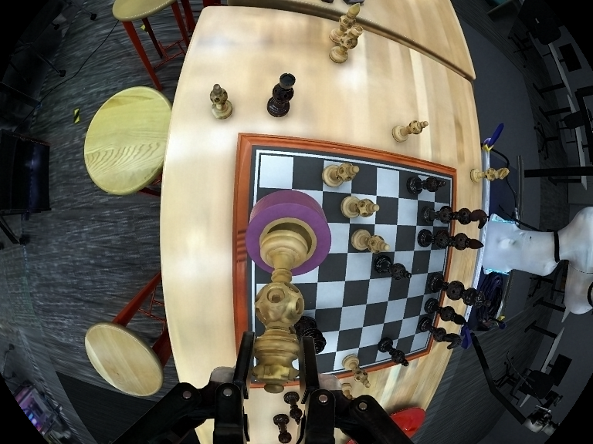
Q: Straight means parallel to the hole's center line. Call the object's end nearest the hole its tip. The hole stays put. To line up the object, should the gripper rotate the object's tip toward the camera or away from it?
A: Rotate the tip 14.9° away from the camera.
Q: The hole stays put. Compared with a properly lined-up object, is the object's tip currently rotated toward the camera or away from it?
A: The tip is rotated 14.9° toward the camera.
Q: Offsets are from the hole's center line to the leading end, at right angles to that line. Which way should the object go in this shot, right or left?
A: It should go right.
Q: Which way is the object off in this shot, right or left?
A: It's off to the left.
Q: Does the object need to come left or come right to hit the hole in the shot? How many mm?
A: Right, 3 mm
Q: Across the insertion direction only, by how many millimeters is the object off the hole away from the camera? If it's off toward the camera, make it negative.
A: -9 mm
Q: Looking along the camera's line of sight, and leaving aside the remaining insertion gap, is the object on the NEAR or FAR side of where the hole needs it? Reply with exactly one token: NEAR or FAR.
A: NEAR
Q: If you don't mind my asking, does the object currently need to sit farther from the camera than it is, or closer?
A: farther
